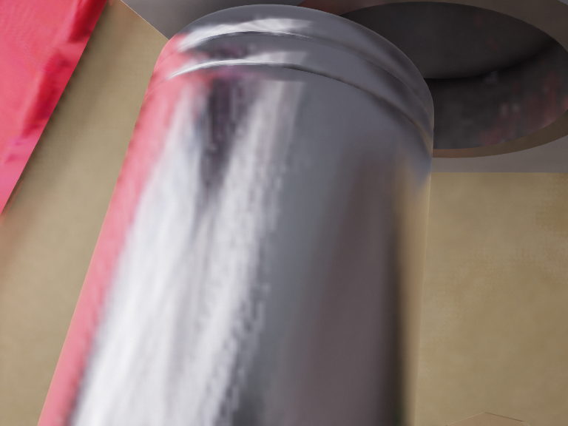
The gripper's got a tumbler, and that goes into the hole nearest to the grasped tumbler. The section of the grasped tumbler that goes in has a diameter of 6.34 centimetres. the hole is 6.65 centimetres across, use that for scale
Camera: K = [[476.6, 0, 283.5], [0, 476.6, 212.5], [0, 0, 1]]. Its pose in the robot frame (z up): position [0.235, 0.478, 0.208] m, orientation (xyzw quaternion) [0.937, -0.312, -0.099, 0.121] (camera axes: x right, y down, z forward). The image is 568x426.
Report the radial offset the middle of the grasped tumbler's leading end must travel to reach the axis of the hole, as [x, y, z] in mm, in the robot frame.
[18.0, -23.6, -4.4]

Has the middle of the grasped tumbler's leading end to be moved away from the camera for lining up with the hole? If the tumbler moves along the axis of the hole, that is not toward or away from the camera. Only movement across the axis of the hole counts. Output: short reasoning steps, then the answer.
Leading end at (293, 102), hole at (420, 94)
Gap along the axis ≈ 10.9 mm
Pushed straight in, it lands at (302, 61)
Its miss has a component of 14.6 px towards the camera
Scale that way ≈ 2.16 px/mm
Offset = 14.6 / 2.16 = 6.8 mm
Final answer: Yes

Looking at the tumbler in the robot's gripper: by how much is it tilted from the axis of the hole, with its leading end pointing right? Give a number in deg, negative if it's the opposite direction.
-3

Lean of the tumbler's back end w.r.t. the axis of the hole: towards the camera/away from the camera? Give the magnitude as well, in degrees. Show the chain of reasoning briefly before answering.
If it were straight, the tumbler would be seen about 64° from end-on
It's seen about 56° from end-on
Its back end leans 64 - 56 = 8° towards the camera, so its leading end points away from the camera
Final answer: Towards, 8°

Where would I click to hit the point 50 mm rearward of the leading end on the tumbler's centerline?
(252, 315)

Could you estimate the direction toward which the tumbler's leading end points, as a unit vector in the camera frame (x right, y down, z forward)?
[0.17, -0.92, 0.35]
